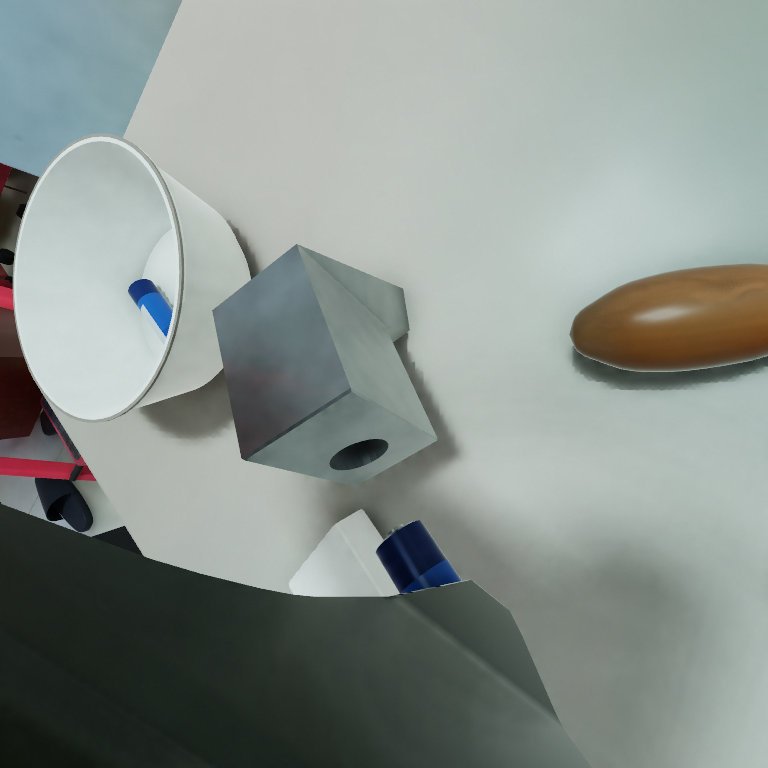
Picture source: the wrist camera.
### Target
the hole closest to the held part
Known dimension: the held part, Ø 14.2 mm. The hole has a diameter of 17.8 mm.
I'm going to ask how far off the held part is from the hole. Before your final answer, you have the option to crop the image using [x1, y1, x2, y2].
[220, 410, 500, 690]
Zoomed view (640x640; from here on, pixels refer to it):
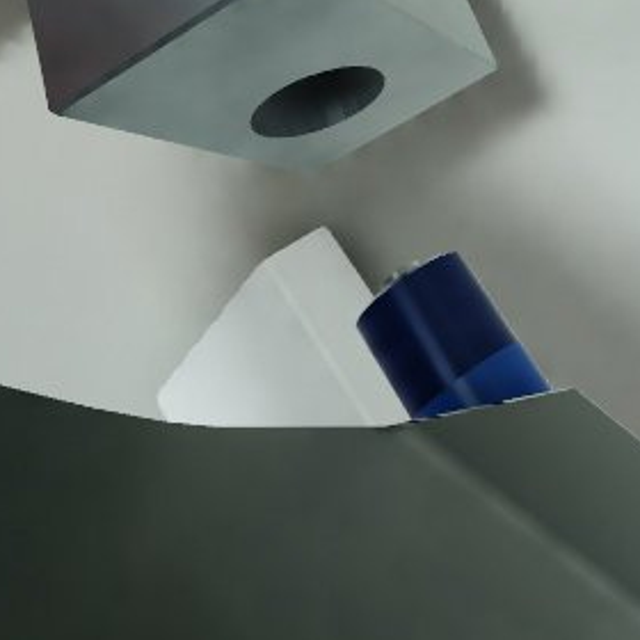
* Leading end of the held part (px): x=398, y=275
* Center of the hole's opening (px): x=318, y=103
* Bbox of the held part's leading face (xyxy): [354, 242, 442, 307]
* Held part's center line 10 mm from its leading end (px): x=449, y=354
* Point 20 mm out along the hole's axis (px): x=372, y=256
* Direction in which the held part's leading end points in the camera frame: [-0.54, -0.70, 0.47]
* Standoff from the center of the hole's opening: 23.1 mm
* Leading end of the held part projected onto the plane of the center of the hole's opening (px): x=334, y=96
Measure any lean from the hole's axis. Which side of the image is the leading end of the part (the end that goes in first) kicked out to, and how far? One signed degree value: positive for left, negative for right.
13°
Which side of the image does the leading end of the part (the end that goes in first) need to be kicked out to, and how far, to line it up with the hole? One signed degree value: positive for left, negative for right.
-13°
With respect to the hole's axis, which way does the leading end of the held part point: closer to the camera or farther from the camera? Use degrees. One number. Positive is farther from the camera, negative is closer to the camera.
0
